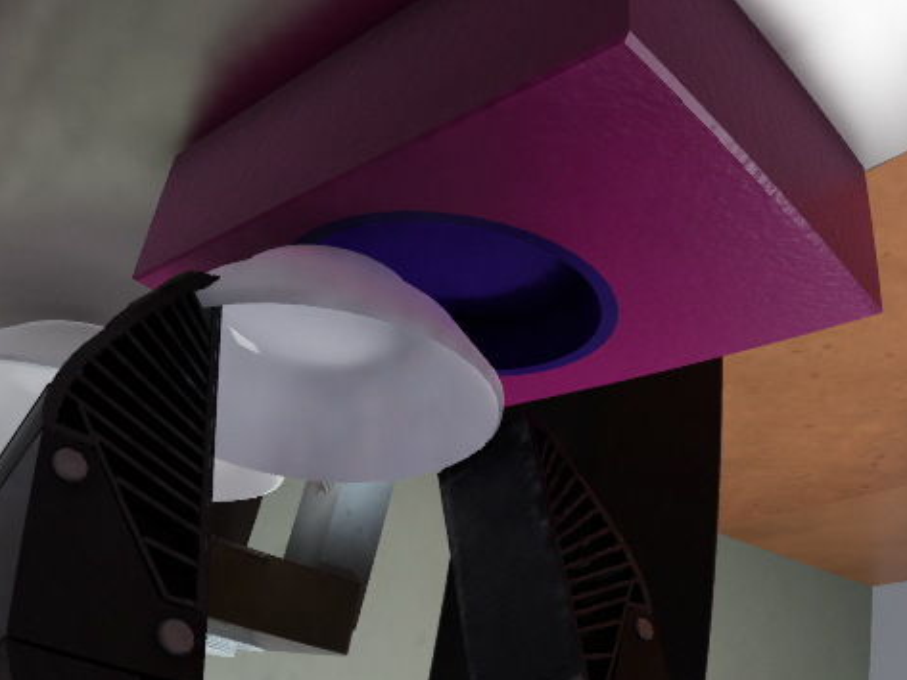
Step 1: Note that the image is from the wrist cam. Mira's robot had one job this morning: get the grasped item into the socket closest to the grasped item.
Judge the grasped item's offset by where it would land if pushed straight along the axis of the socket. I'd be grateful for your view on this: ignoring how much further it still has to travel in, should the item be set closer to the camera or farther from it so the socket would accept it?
farther
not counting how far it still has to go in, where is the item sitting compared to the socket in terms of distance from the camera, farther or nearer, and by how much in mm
nearer, 7 mm
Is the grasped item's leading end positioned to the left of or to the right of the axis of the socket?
Left
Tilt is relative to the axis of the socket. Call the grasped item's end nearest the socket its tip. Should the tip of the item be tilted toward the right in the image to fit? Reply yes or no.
yes
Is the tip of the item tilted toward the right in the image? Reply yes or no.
no
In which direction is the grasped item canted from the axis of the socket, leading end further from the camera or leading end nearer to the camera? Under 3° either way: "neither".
Further
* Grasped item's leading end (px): [321, 299]
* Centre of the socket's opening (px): [446, 306]
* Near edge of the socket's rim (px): [472, 227]
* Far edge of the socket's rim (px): [427, 365]
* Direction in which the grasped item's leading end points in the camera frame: [0.11, -0.75, 0.65]
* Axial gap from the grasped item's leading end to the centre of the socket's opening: 7 mm
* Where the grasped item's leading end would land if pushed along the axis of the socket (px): [329, 267]
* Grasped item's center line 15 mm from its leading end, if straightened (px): [305, 369]
